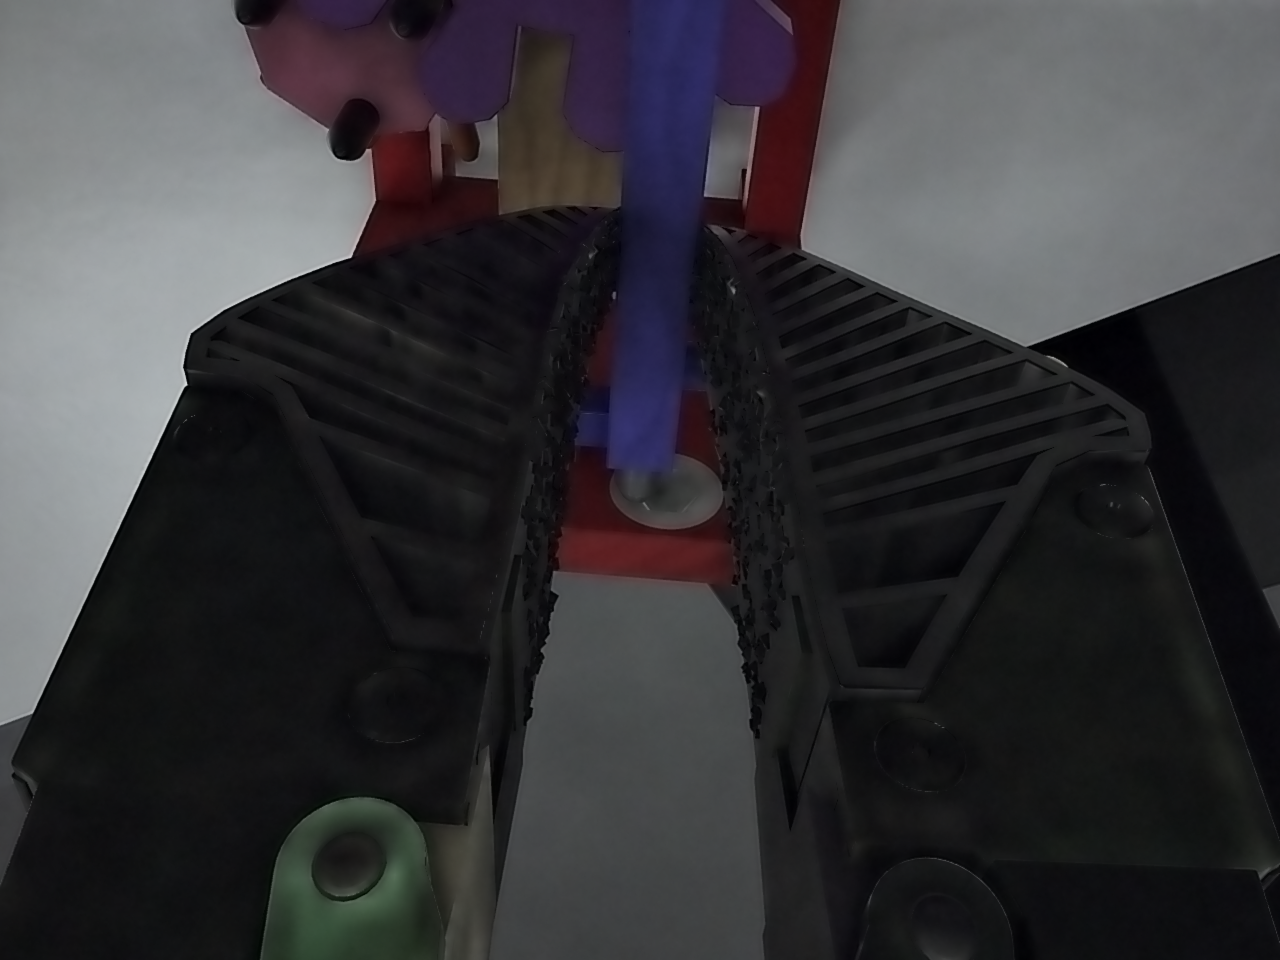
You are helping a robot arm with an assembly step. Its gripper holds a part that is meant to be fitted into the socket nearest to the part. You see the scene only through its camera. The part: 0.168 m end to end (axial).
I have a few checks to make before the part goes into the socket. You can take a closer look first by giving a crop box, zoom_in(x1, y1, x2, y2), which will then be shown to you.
zoom_in(520, 330, 800, 610)
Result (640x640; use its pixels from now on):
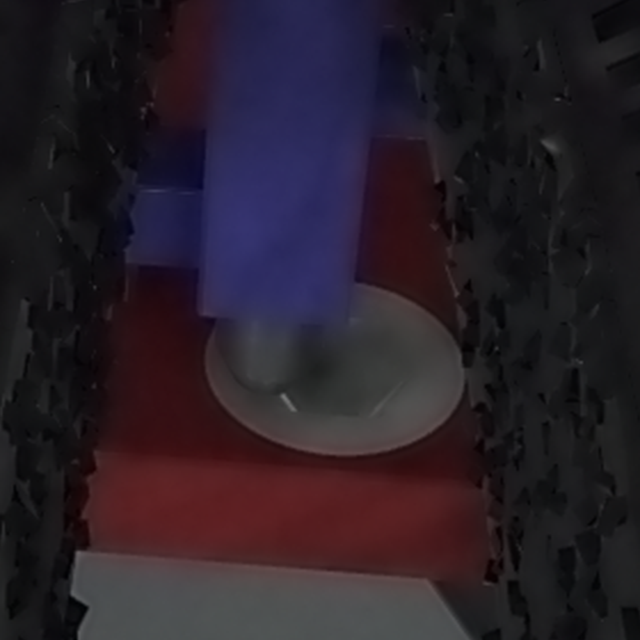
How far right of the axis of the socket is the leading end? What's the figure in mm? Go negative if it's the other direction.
-3.8
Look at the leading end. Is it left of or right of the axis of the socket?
left
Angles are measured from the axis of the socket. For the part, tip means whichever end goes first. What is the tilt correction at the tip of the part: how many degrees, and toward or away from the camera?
5° toward the camera
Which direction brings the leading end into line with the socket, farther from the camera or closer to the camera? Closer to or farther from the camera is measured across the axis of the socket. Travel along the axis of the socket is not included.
farther
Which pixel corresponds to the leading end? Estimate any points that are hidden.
(267, 370)
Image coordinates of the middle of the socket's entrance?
(334, 368)
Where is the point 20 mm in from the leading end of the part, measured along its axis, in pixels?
(289, 104)
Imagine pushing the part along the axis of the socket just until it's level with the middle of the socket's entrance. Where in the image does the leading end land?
(263, 414)
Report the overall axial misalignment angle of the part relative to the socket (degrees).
5°
